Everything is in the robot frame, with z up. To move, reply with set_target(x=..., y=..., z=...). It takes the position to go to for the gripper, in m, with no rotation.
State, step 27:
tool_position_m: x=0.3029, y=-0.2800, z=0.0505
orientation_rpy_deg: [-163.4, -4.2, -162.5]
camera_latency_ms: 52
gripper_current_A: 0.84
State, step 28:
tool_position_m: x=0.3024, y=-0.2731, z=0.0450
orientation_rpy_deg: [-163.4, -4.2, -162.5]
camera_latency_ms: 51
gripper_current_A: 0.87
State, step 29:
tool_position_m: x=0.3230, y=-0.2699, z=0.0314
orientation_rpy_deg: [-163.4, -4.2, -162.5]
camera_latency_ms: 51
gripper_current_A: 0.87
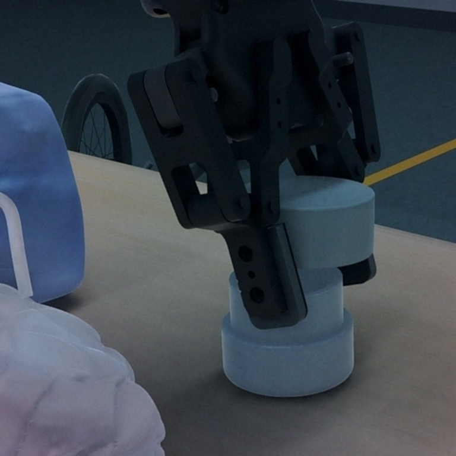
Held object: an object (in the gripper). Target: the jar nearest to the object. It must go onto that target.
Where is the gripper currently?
x=0.3230, y=-0.2699, z=0.0314
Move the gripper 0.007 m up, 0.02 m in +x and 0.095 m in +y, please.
set_target(x=0.3430, y=-0.1749, z=0.0384)
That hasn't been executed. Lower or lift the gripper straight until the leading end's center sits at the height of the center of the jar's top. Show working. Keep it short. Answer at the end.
Now at x=0.3230, y=-0.2699, z=0.0314
Move by x=0.0000, y=0.0000, z=-0.0087
x: 0.3230 + 0.0000 = 0.3230
y: -0.2699 + 0.0000 = -0.2699
z: 0.0314 - 0.0087 = 0.0227
Answer: set_target(x=0.3230, y=-0.2699, z=0.0227)
